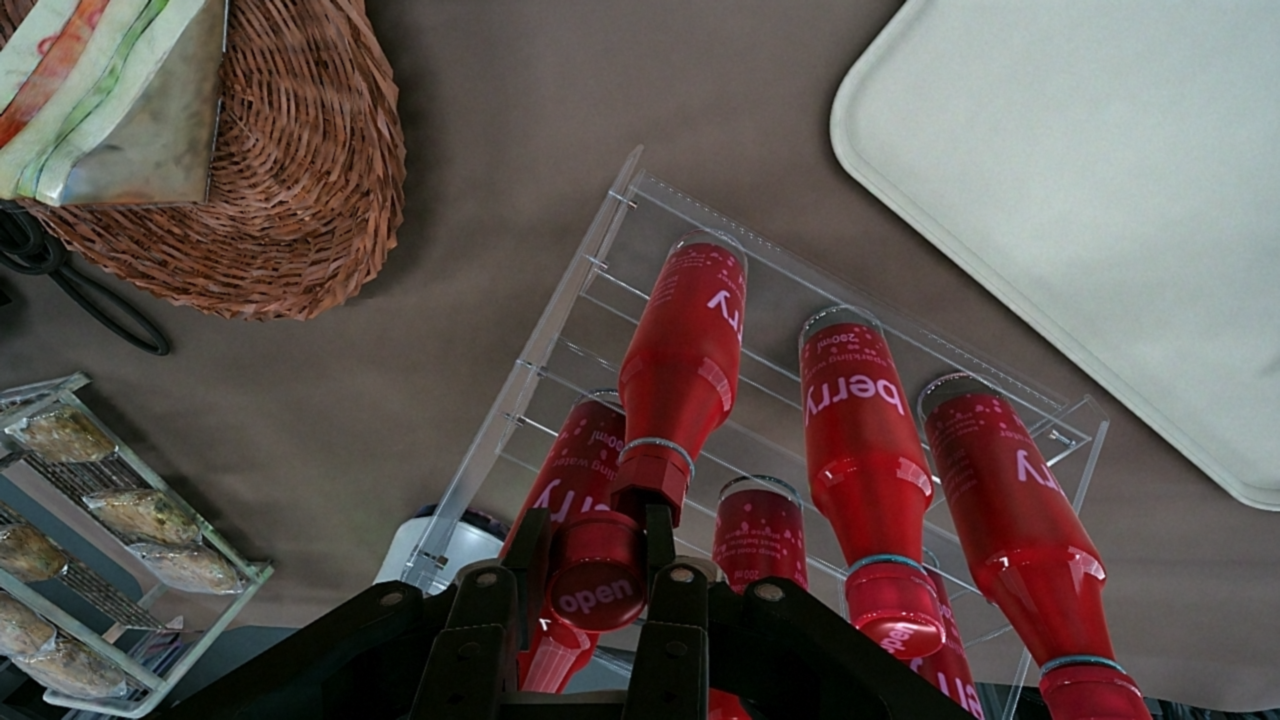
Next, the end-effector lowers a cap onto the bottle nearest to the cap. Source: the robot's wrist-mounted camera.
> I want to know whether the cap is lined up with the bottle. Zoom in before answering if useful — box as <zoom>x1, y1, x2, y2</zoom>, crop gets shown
<zoom>490, 420, 720, 650</zoom>
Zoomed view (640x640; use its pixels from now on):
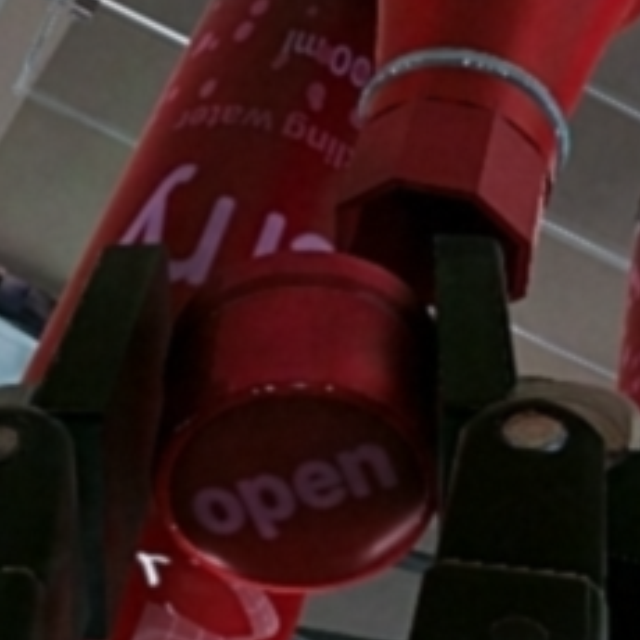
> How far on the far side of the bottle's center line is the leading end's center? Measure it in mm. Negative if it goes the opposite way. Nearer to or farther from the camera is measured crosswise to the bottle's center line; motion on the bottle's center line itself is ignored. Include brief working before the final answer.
Leading end at [306, 361], bottle at [430, 251]
Gap along the axis ≈ 15.7 mm
Pushed straight on, it lands at [343, 244]
Its miss has a component of 19.0 px farther from the camera
Scale that way ≈ 5.57 px/mm
Offset = 19.0 / 5.57 = 3.4 mm
=> 3.4
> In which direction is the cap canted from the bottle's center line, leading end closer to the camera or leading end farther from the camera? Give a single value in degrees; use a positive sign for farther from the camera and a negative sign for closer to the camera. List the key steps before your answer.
If it were straight, the cap would be seen about 57° from end-on
It's seen about 42° from end-on
Its rear end leans 57 - 42 = 15° closer to the camera, so its leading end points farther from the camera
=> 15
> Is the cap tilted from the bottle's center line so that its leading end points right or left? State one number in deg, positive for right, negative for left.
-10
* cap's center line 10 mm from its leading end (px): [301, 434]
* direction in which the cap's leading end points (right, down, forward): [-0.02, -0.37, 0.93]
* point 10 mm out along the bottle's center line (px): [411, 325]
